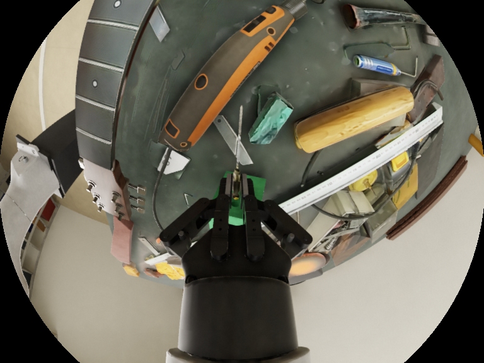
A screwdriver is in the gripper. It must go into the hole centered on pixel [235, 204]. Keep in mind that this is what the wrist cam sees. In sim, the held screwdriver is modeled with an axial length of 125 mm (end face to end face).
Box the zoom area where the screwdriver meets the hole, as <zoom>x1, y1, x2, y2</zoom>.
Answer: <zoom>180, 160, 280, 260</zoom>
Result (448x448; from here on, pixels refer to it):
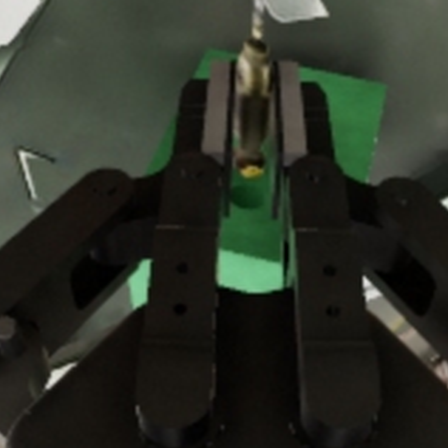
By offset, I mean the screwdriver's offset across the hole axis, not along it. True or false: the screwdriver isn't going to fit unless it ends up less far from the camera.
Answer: True
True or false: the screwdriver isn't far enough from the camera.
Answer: False
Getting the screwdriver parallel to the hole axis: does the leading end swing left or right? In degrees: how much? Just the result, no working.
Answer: 0°
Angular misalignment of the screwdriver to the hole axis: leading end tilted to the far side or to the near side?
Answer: Far side
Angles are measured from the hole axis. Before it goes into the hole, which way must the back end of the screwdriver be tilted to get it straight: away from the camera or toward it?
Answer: The back end must be tilted 5° away from the camera.
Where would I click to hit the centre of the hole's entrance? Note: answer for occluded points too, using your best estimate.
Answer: x=247, y=196
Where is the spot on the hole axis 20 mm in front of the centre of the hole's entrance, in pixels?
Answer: x=249, y=149
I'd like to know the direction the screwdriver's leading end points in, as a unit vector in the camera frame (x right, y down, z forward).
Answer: [-0.06, 0.67, 0.74]
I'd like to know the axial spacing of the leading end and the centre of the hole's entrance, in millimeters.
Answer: 1.0 mm
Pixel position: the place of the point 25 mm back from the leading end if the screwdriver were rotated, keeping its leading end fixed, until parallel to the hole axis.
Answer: x=251, y=107
